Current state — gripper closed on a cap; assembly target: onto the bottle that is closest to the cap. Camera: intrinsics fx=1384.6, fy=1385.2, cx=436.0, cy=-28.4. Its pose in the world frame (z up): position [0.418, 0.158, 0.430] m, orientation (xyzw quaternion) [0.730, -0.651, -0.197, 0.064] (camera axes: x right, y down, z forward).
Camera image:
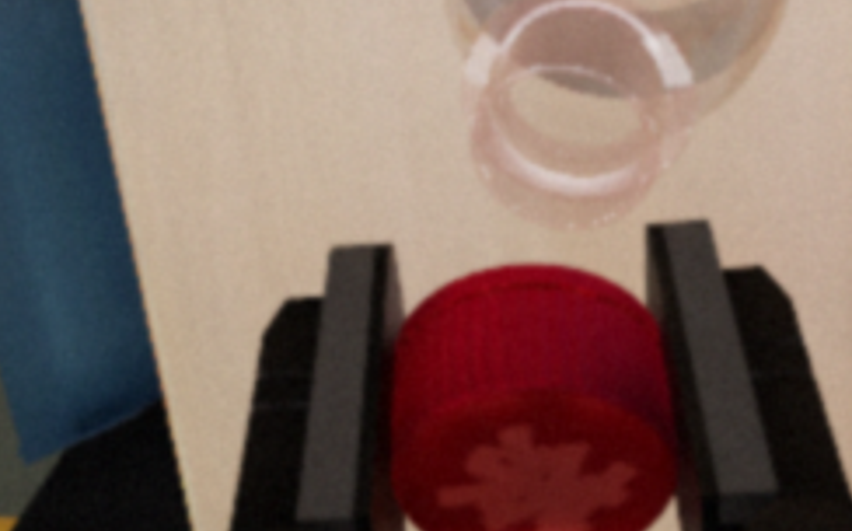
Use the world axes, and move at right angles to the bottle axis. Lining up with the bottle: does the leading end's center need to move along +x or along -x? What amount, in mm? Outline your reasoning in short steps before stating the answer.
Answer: Move right ≈ -1.9 mm, along [-0.10, -0.99, 0.00]
Move to the far side ≈ -6.9 mm, along [-0.99, 0.10, 0.00]
x: -1.9 × -0.1 + -6.9 × -0.99 = 7.0 mm
Final answer: +x, 7.0 mm
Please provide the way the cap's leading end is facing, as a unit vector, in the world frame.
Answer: [0.20, 0.21, -0.96]
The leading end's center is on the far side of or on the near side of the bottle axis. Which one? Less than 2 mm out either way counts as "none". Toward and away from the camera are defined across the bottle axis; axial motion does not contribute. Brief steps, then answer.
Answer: Leading end at (528, 358), bottle at (563, 149)
Gap along the axis ≈ 35.0 mm
Pushed straight on, it lands at (566, 197)
Its miss has a component of 46.1 px to the far side
Scale that way ≈ 6.7 px/mm
Offset = 46.1 / 6.7 = 6.9 mm
Final answer: far side
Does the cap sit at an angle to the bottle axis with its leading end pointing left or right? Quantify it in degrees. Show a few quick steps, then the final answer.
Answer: Leading end at (528, 358)
10 mm back along its center line: (533, 435)
If it were straight, that would be at (513, 418)
The difference has a component of 23.0 px right
At about 9.88 px/mm, that's 23.0 / 9.88 = 2.3 mm
Its tail end leans asin(2.3 / 10) = 13° that way, so its leading end points left
Final answer: left, 13°
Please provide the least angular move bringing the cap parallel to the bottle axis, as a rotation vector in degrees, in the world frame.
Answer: [-12, 12, 0]
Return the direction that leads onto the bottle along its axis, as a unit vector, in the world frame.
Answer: [0.00, 0.00, -1.00]
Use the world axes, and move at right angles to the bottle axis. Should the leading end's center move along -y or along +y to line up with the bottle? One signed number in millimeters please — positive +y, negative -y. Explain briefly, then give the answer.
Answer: Move right ≈ -1.9 mm, along [-0.10, -0.99, 0.00]
Move to the far side ≈ -6.9 mm, along [-0.99, 0.10, 0.00]
y: -1.9 × -0.99 + -6.9 × 0.1 = 1.2 mm
Final answer: 1.2
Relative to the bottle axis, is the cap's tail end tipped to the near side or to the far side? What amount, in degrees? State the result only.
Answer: far side, 11°
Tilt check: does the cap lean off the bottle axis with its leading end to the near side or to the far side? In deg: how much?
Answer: near side, 11°
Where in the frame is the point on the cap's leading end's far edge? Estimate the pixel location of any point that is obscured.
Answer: (500, 444)
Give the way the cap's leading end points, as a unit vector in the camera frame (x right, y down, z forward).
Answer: [0.00, -0.55, 0.83]
